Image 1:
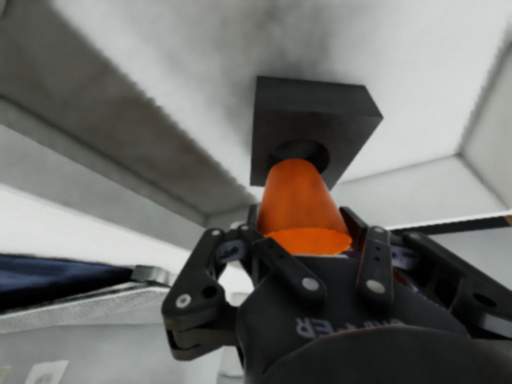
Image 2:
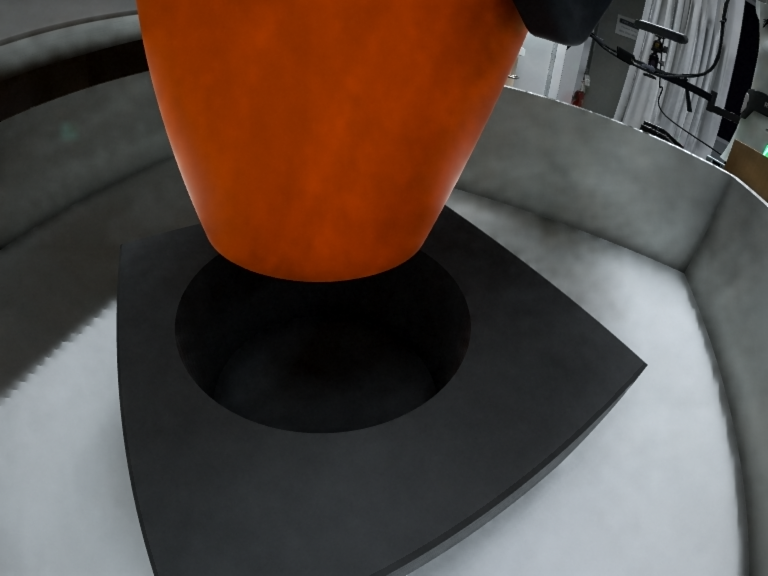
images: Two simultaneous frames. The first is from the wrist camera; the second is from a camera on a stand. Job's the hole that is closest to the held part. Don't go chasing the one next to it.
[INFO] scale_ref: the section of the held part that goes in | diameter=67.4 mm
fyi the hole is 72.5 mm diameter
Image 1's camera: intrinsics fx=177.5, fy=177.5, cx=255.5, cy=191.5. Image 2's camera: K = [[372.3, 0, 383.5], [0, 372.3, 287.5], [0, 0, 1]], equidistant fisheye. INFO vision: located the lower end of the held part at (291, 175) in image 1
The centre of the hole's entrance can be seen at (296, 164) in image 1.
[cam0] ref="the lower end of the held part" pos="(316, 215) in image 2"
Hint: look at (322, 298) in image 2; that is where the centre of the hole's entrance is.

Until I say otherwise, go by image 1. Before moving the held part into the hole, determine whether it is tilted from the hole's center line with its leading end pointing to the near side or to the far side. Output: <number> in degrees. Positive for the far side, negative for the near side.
+1.4
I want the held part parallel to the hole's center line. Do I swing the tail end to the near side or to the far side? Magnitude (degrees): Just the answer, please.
far side, 1.4°
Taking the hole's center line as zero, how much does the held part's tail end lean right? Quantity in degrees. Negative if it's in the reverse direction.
+1.9
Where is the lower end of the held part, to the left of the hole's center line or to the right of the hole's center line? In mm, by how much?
left, 6.6 mm
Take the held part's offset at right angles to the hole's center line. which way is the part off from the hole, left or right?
left
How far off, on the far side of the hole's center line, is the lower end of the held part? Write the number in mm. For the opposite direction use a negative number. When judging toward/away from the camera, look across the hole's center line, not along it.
-3.8
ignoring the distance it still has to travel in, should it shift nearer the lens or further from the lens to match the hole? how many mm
further from the lens, 3.8 mm
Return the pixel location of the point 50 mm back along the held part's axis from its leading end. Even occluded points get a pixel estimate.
(296, 215)
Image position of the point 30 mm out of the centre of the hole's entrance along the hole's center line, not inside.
(298, 185)
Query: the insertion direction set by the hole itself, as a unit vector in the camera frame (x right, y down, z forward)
[0.05, -0.83, 0.56]
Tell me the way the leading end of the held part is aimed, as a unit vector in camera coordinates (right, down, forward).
[0.03, -0.81, 0.58]
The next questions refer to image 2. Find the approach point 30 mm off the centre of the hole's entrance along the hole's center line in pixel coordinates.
(322, 182)
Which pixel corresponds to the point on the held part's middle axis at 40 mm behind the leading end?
(330, 35)
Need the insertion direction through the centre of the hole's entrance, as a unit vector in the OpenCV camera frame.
[-0.10, 0.78, 0.62]
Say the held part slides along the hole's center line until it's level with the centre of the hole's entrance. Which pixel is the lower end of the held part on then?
(316, 279)
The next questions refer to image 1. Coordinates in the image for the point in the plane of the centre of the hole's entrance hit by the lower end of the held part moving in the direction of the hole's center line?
(290, 162)
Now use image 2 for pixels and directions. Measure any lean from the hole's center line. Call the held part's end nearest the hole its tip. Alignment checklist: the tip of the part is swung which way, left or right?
left
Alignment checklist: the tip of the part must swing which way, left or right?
right
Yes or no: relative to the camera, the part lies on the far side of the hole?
Yes
